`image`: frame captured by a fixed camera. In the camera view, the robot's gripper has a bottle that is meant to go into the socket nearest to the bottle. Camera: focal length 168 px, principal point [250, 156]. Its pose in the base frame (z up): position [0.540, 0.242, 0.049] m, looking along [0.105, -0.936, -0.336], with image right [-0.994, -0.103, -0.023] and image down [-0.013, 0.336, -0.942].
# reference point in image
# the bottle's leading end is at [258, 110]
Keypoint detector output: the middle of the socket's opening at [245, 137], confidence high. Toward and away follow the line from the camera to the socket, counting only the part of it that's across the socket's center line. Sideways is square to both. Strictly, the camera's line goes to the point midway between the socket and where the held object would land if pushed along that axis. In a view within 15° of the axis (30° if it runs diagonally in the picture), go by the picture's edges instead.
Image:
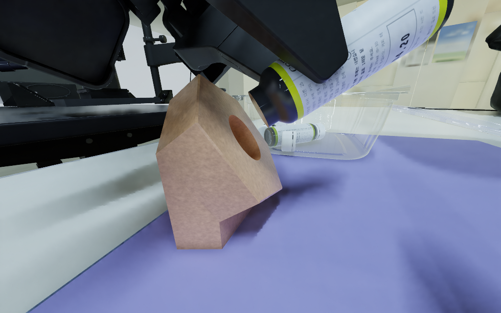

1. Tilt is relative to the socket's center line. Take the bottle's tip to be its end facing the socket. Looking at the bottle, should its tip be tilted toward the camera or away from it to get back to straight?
away

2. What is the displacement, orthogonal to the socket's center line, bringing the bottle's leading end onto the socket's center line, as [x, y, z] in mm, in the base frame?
[-4.5, -7.3, -5.8]

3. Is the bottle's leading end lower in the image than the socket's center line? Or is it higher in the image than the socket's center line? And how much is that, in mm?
higher, 6.7 mm

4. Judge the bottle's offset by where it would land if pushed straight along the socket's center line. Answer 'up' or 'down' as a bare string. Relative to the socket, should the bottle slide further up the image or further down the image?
down

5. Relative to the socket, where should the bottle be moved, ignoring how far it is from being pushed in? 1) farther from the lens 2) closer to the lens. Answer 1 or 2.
1

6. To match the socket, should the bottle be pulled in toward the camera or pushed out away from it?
Pushed out

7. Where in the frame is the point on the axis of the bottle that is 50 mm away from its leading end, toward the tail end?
[370, 39]

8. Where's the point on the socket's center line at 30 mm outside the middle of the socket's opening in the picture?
[302, 100]

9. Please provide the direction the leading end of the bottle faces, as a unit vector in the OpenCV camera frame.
[-0.85, 0.52, 0.08]

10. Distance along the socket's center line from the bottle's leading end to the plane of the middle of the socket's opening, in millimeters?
13.3 mm

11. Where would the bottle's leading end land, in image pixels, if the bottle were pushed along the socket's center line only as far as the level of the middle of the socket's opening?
[232, 128]

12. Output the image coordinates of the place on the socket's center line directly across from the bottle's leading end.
[269, 122]
